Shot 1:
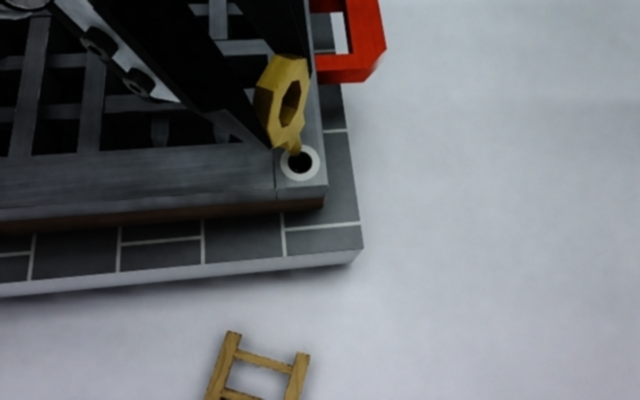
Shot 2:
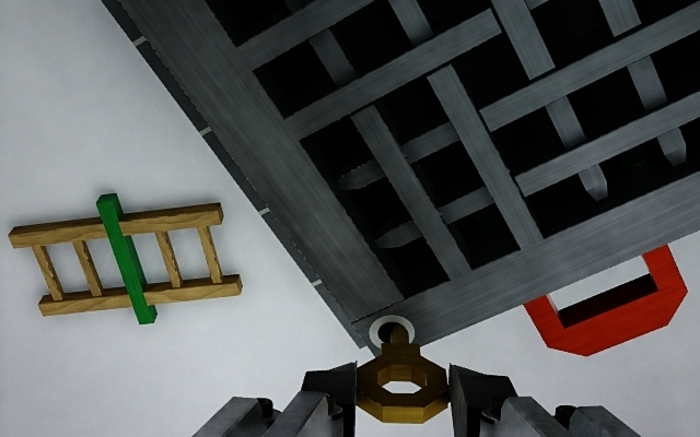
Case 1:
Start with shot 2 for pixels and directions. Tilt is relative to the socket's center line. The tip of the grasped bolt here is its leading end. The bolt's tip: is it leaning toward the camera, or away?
away

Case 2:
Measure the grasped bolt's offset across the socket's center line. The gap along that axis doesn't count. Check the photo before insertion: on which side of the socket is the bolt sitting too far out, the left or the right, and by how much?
The right, 2.4 mm

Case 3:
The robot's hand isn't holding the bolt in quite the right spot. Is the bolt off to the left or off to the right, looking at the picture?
It's off to the right.

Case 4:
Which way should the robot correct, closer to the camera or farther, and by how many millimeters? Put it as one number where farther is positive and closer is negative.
+3.1 mm

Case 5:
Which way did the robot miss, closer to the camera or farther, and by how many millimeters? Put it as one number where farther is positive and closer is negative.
-3.1 mm

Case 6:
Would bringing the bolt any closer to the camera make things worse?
Yes
